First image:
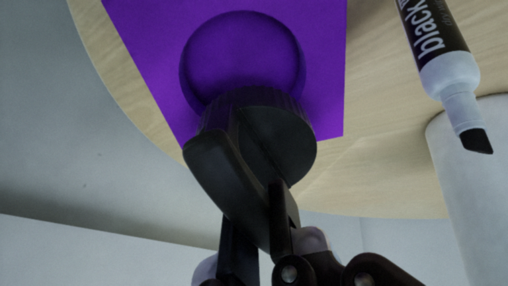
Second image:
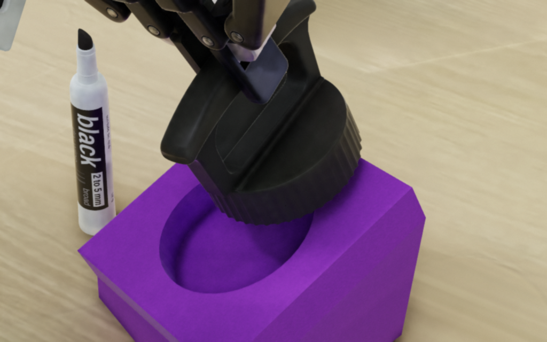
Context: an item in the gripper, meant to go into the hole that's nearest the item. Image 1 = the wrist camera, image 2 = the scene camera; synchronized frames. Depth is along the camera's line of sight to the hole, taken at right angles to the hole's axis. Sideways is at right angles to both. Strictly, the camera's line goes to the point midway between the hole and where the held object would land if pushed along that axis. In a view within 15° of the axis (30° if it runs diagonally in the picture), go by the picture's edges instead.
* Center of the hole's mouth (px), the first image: (243, 81)
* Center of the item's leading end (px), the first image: (253, 135)
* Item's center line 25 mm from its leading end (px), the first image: (256, 164)
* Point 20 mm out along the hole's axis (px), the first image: (245, 97)
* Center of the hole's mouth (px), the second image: (235, 225)
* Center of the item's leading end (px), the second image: (284, 162)
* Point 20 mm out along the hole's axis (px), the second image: (216, 194)
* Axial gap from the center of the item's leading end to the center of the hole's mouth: 9.2 mm
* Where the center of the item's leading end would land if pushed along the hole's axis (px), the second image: (291, 177)
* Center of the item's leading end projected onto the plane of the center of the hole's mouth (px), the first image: (252, 127)

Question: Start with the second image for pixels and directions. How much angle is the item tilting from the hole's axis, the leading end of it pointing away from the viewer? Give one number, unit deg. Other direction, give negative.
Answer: 1

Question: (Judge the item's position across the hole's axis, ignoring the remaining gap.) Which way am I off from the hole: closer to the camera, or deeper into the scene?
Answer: Deeper into the scene.

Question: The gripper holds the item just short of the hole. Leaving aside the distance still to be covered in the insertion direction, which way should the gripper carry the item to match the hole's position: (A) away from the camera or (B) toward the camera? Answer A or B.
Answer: B

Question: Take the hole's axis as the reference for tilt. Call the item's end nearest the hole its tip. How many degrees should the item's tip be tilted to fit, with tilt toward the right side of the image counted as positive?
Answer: 2°

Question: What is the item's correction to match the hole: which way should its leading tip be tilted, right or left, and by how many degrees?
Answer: Right, 2 degrees

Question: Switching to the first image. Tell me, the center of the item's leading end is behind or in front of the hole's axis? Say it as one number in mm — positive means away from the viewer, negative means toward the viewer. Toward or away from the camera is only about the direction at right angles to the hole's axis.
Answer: 32.2
